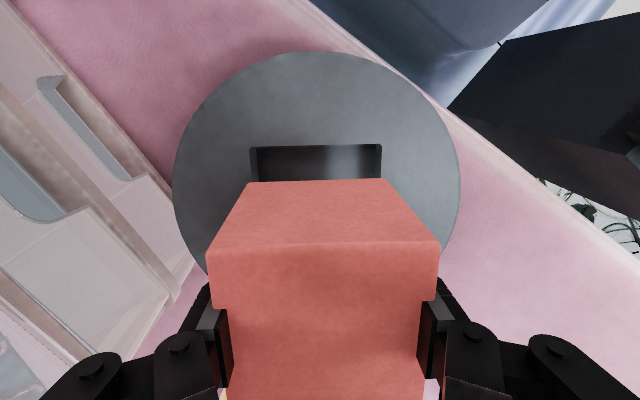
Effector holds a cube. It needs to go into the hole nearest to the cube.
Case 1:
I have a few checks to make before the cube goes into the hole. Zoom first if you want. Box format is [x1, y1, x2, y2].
[130, 80, 450, 400]
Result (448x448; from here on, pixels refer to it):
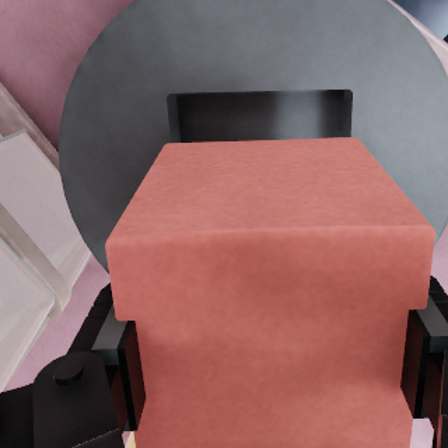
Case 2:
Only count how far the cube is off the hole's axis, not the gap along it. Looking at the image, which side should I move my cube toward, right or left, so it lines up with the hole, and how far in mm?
Left, 1.0 mm
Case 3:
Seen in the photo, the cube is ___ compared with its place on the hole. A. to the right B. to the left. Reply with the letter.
A
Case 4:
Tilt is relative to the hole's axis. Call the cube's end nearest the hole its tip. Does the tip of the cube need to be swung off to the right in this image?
Yes.
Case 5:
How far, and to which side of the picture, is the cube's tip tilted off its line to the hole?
2° to the left
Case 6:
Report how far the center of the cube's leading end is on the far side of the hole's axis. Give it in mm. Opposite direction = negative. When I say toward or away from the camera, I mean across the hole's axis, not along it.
9.0
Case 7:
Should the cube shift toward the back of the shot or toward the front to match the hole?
Toward the front
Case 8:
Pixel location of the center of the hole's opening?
[261, 179]
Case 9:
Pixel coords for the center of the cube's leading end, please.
[263, 228]
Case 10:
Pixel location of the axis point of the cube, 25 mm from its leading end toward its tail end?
[266, 263]
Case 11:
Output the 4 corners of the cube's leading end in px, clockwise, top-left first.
[162, 142], [358, 135], [350, 302], [180, 309]
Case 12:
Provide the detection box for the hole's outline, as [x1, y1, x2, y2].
[165, 89, 353, 258]
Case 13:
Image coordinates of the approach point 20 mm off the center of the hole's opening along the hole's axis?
[261, 199]
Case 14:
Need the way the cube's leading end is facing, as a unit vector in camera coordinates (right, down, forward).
[-0.04, -0.34, 0.94]
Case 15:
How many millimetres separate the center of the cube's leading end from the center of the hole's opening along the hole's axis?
26.7 mm
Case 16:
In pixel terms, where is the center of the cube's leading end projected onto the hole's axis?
[261, 206]
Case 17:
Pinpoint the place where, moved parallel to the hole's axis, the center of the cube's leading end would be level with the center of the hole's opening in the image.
[263, 198]
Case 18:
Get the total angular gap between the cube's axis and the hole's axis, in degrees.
2
